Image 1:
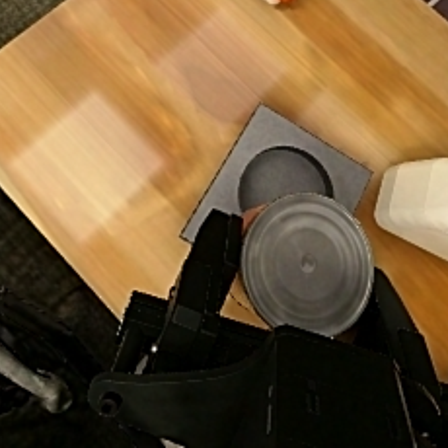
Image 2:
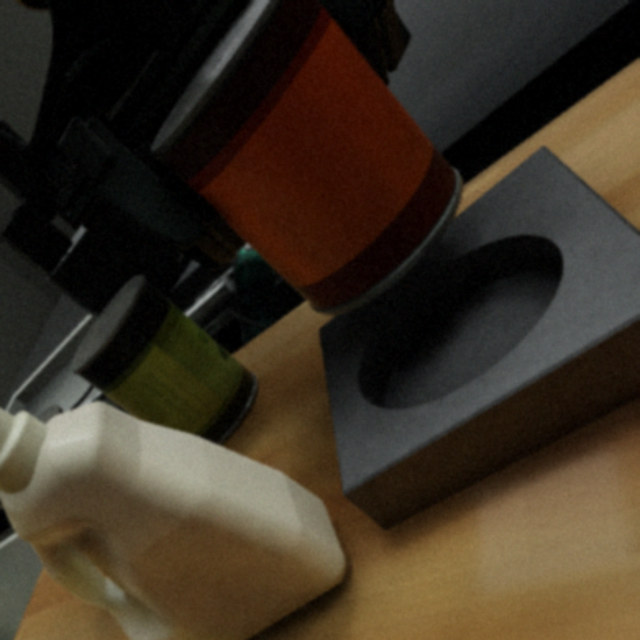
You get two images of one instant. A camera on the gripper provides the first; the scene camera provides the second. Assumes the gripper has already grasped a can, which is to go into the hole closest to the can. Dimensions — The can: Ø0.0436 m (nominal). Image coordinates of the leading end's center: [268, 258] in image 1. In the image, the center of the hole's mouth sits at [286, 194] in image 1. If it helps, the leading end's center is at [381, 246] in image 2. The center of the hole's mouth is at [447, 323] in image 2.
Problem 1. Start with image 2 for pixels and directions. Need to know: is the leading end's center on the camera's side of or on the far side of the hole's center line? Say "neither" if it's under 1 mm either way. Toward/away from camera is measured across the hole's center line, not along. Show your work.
Image 2: leading end at [381, 246], hole at [447, 323]
Image 1: leading end at [268, 258], hole at [286, 194]
Let g be the gap along the axis, d the offset away from image 2's camera, and s the offset to the right in image 2
s ≈ 0.6 mm
In image 2 it looks 26.4 mm out along the axis: 0.85 g + 0.52 d = 26.4
In image 1 it looks -17.4 mm out along the axis: 0.26 g - 0.66 d - 0.71 s = -17.4
Solving: g = 12.3 mm, d = 30.6 mm
=> far side
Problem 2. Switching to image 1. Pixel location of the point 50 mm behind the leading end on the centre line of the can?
[299, 262]
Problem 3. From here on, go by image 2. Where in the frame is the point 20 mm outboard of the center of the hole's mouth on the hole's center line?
[394, 265]
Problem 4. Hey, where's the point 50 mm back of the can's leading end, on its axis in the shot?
[247, 100]
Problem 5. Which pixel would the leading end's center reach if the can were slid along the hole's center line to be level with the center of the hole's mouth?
[409, 277]
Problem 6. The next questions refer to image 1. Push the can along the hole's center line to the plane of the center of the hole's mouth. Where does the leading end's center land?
[262, 257]
